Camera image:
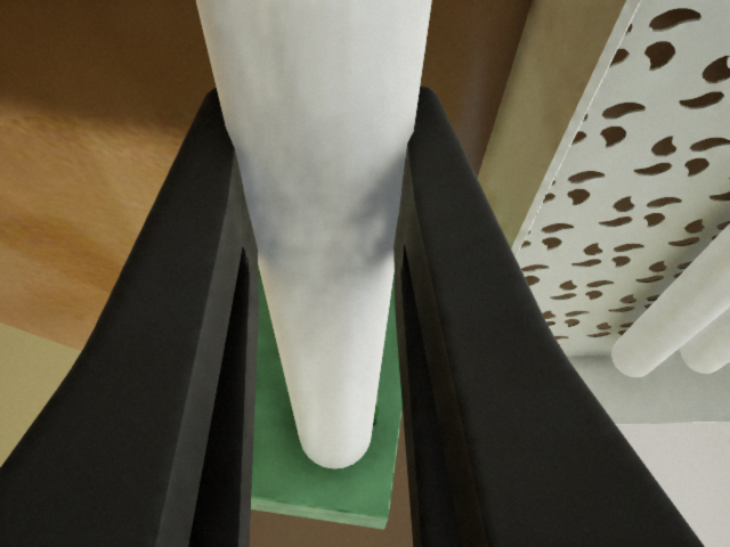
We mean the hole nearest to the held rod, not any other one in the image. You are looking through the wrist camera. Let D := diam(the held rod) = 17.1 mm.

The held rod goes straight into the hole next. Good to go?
Not yet. Shift the held rod 1 mm right and 7 mm toward the top of the picture. Then guide it straight in.
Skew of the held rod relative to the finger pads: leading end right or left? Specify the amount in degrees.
0.1 degrees right
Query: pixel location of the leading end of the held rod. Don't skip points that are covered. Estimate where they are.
(335, 432)
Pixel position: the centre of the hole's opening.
(341, 407)
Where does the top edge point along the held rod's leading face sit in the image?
(335, 396)
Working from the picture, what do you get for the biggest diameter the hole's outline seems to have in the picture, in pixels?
75
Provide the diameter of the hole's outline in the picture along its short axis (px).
73
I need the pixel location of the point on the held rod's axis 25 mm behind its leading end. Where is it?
(334, 405)
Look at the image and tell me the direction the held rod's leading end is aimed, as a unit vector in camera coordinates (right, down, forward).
[-0.02, 0.41, 0.91]
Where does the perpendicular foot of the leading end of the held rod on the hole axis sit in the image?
(341, 403)
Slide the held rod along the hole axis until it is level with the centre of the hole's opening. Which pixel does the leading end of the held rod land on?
(335, 435)
